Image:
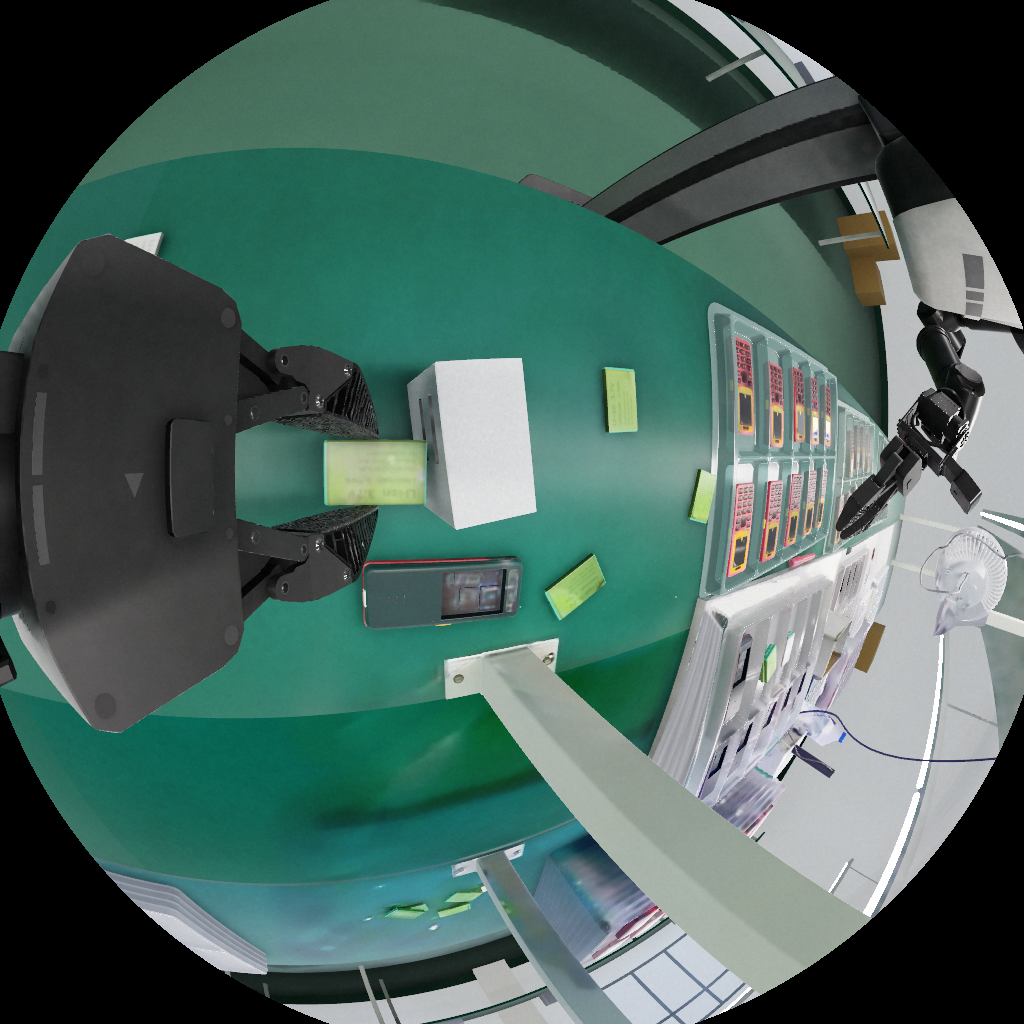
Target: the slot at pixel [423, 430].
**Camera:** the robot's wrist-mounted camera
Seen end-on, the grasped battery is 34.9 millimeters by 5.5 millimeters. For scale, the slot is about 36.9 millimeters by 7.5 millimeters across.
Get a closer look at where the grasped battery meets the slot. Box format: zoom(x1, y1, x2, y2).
zoom(270, 370, 500, 600)
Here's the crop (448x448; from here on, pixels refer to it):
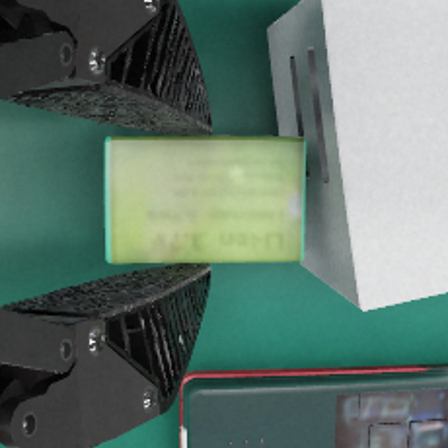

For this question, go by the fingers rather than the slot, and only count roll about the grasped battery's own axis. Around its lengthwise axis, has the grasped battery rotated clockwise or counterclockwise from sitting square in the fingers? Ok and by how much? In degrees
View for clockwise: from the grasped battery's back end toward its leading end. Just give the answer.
5 degrees clockwise

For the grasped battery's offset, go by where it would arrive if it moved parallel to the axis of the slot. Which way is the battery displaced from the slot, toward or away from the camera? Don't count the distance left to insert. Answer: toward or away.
toward

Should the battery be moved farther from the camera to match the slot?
Yes

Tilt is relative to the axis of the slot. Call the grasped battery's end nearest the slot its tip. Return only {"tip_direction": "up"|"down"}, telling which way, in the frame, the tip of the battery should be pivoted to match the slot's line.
{"tip_direction": "up"}

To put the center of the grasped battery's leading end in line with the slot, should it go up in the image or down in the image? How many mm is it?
24 mm up

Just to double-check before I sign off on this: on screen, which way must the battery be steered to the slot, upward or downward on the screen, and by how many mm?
Upward, 24 mm

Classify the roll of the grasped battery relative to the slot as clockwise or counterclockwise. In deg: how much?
0 degrees

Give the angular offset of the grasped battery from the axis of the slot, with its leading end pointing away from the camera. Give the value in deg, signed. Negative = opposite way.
-7

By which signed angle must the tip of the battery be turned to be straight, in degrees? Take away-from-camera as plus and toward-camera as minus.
+7°
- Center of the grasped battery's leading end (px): [304, 199]
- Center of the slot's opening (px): [299, 117]
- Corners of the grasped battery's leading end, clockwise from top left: [305, 136], [307, 136], [304, 262], [302, 259]
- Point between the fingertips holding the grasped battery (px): [197, 199]
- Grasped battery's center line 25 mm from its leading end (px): [215, 199]
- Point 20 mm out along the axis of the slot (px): [232, 127]
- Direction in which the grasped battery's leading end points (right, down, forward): [0.95, -0.01, 0.32]
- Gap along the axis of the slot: 5 mm
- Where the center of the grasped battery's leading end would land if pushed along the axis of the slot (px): [320, 196]
